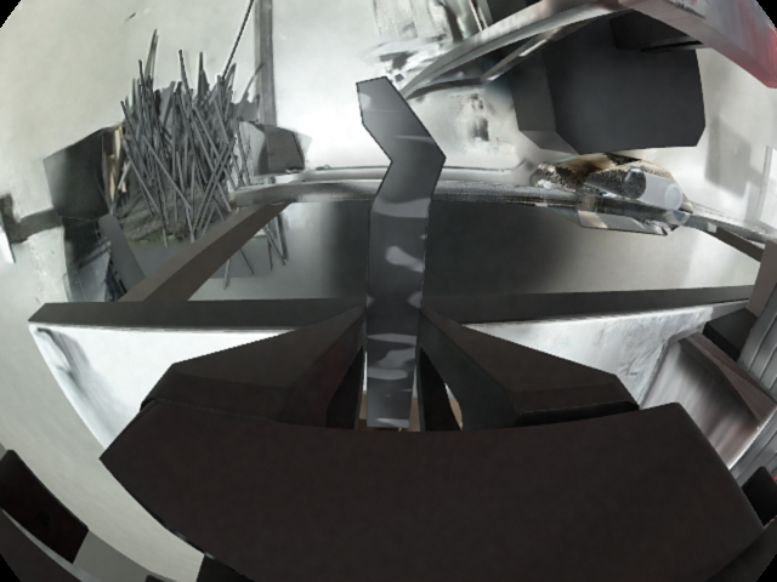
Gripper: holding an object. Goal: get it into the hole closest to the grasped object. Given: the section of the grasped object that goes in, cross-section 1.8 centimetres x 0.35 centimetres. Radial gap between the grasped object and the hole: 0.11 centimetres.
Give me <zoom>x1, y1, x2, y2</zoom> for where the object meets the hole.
<zoom>270, 290, 460, 480</zoom>
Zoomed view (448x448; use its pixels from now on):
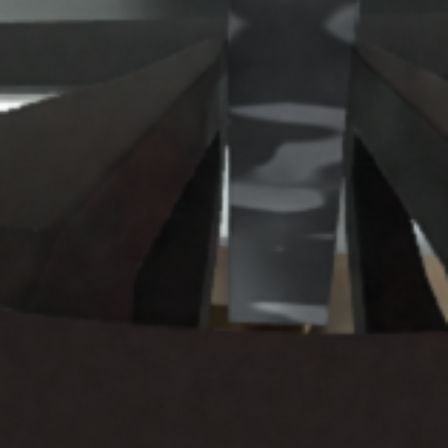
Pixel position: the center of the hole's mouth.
x=254, y=318
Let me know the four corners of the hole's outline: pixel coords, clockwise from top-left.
x=199, y=302, x=308, y=309, x=310, y=332, x=198, y=326
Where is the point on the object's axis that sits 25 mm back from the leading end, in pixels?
x=282, y=221
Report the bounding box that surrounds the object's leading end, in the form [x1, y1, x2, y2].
[227, 309, 327, 327]
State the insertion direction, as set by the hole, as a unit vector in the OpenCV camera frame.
[-0.11, 0.89, 0.45]
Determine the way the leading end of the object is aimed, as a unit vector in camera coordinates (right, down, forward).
[-0.03, 0.89, 0.45]
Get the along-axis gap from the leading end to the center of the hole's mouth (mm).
0.7
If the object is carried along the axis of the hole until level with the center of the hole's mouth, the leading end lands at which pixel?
x=277, y=320
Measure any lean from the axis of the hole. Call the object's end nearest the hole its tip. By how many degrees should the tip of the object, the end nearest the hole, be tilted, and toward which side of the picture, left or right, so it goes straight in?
4.6° to the left
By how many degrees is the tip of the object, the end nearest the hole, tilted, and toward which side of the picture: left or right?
4.6° to the right
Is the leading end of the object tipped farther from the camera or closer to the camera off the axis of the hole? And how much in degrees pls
0.6° farther
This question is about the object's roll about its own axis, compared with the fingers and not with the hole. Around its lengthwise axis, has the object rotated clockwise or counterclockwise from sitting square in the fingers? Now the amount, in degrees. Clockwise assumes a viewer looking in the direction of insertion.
0.5° clockwise
